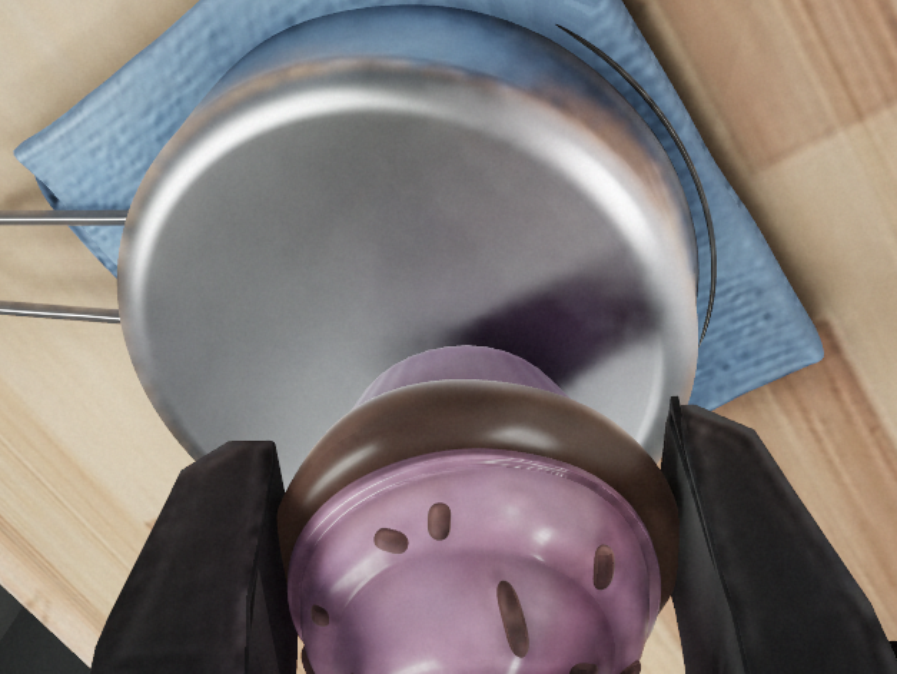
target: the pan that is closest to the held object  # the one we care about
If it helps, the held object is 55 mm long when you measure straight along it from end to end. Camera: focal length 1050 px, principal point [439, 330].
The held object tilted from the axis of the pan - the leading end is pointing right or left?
left

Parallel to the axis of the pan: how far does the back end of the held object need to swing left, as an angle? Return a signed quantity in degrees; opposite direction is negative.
12

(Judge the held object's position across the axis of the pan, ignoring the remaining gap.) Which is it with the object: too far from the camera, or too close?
Too far from the camera, 1 mm.

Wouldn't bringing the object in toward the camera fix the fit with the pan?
Yes

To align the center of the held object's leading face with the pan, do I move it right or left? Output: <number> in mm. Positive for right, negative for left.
-12
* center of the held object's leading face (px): [458, 424]
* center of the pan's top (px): [390, 358]
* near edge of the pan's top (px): [460, 97]
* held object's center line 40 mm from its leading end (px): [482, 653]
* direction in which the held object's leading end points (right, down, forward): [-0.05, -0.57, 0.82]
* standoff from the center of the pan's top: 9 mm
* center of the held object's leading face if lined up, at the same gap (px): [378, 393]
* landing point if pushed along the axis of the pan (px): [467, 389]
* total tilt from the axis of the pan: 12°
